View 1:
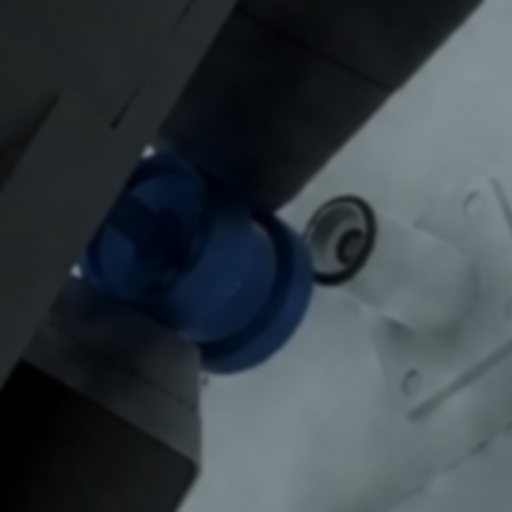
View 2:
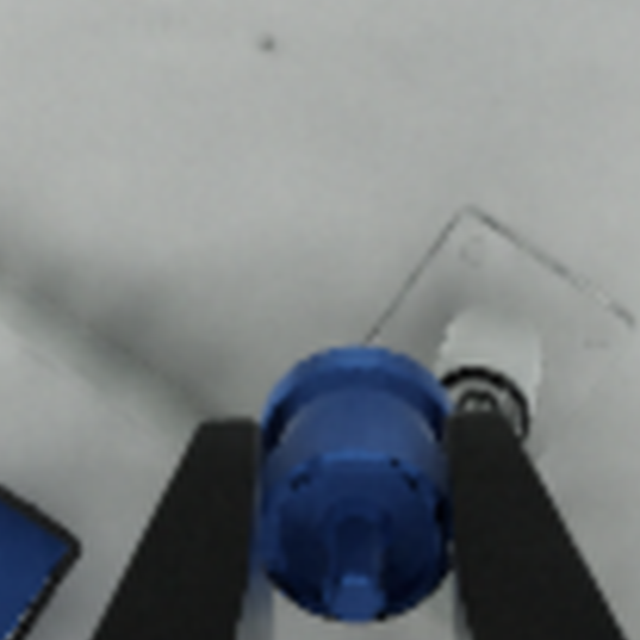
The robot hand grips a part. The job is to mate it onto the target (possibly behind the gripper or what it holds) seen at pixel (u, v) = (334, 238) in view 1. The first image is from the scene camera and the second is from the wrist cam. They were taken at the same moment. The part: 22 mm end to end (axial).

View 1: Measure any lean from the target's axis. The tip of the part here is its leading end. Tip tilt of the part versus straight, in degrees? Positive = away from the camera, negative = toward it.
+6.8°
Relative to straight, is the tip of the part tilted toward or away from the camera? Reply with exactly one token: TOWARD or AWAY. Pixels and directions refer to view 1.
AWAY
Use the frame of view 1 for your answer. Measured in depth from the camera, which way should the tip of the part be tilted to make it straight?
Toward the camera
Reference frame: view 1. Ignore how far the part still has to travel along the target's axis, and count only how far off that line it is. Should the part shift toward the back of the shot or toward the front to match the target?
Toward the front
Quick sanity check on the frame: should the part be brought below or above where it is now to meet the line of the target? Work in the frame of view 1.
Above
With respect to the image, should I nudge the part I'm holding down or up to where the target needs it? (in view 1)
up
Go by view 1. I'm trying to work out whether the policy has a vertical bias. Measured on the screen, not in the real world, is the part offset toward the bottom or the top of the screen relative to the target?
Bottom
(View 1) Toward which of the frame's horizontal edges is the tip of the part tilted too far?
Toward the bottom edge
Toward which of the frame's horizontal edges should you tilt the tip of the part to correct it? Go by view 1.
Toward the top edge
